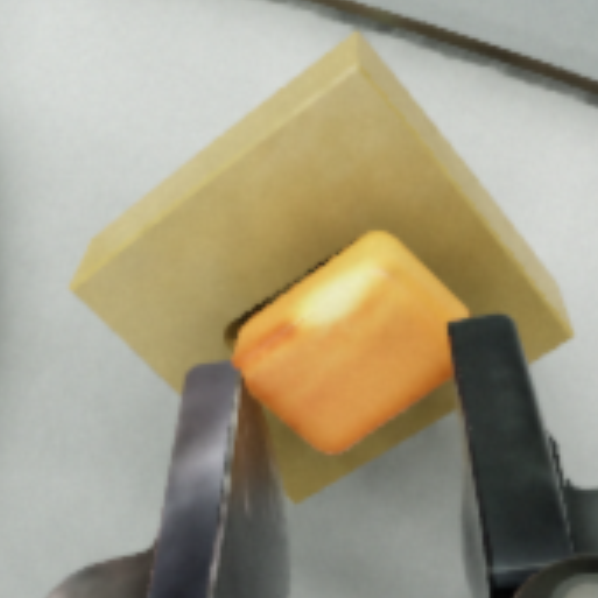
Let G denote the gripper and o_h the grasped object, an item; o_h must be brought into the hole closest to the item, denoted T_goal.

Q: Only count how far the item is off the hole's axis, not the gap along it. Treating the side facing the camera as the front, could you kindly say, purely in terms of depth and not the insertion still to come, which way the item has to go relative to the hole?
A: Toward the back
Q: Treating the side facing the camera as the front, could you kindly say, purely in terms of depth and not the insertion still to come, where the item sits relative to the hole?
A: In front of it
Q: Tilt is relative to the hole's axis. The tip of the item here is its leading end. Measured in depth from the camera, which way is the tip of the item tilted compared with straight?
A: Away from the camera
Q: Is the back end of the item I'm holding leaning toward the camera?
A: Yes.
